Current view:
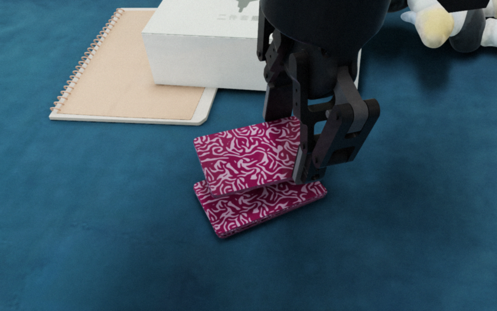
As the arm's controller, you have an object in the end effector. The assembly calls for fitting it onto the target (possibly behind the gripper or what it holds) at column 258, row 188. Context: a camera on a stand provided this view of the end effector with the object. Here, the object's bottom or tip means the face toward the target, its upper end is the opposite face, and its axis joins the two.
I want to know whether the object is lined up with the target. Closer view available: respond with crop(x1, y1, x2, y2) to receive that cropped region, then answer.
crop(160, 60, 410, 310)
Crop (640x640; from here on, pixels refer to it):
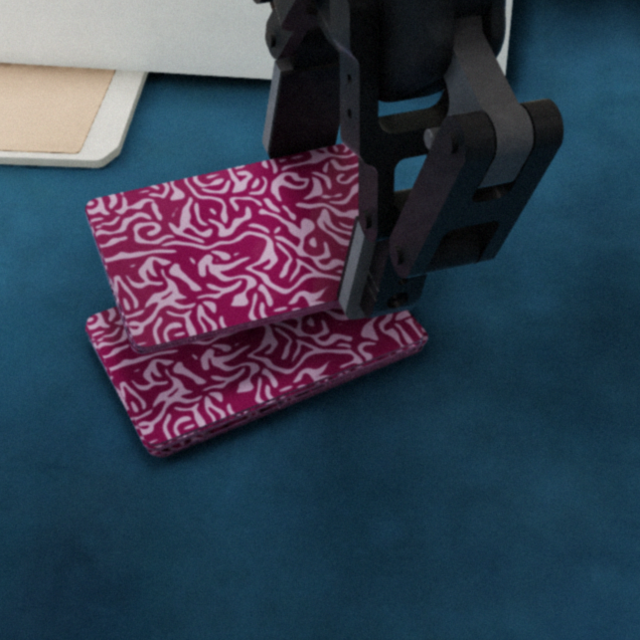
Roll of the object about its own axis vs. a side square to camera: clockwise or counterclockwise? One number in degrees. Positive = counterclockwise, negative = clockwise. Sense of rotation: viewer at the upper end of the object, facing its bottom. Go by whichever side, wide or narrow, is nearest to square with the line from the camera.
22
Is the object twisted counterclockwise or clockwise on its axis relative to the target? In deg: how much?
clockwise, 5°
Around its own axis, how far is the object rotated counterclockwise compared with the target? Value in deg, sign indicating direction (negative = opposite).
-5
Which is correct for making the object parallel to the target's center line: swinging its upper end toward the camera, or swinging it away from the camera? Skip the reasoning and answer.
away
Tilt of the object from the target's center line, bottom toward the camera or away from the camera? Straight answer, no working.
away
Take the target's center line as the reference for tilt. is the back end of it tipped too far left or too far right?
right
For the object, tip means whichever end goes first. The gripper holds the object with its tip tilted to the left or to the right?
The tip is tilted to the left.
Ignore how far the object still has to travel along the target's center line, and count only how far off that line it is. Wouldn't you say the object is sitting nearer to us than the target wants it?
No
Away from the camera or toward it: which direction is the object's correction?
Toward the camera.
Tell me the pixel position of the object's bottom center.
[251, 246]
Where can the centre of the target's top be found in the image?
[251, 328]
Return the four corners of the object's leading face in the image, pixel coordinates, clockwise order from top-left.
[83, 208], [354, 149], [426, 286], [134, 357]
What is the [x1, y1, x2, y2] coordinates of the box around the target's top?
[81, 222, 429, 449]
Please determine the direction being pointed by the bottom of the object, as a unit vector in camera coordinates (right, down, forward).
[-0.03, 0.64, 0.76]
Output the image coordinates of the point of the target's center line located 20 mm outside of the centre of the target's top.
[244, 279]
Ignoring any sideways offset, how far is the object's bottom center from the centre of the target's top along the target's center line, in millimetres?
18.6 mm
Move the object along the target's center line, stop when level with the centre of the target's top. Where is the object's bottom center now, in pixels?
[257, 291]
